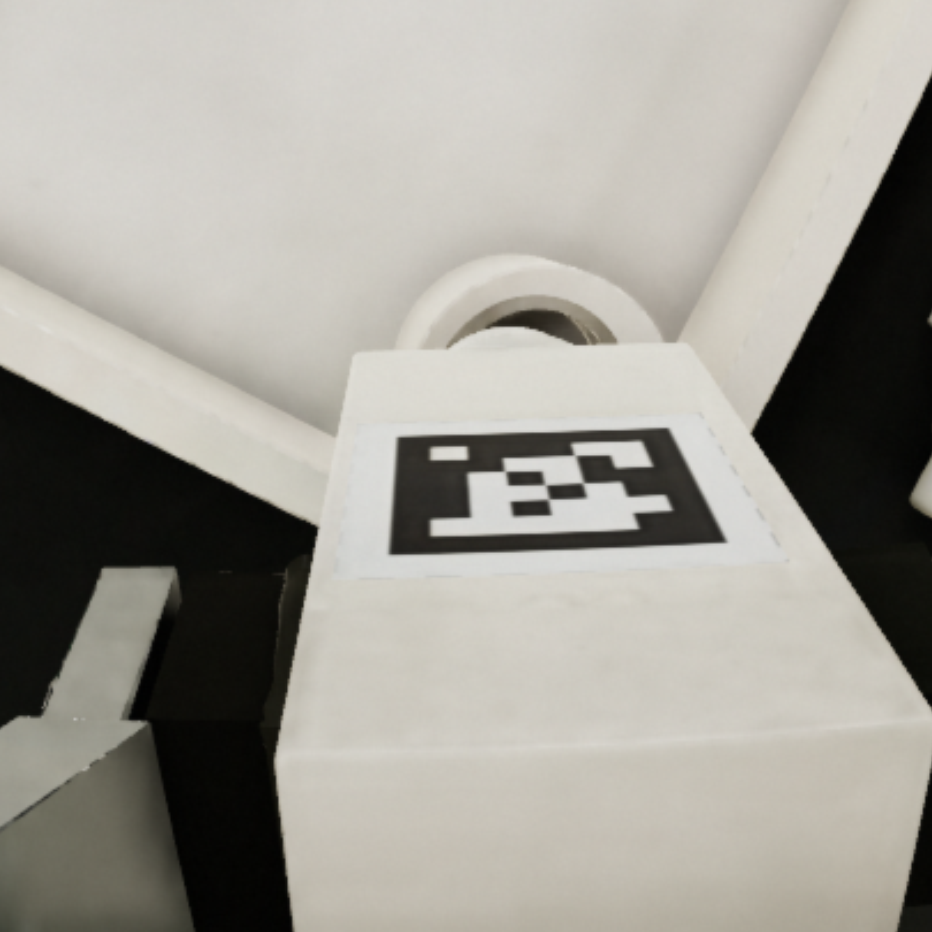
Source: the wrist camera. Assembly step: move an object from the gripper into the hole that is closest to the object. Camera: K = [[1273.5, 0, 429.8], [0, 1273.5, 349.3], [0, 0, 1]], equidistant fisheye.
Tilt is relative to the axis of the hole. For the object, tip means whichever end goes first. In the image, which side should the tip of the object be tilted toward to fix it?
Left
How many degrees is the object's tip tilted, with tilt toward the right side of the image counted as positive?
5°
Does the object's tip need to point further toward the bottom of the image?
Yes
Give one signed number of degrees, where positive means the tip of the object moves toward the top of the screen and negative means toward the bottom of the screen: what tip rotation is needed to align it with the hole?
-9
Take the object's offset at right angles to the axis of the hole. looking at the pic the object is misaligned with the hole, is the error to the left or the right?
to the left
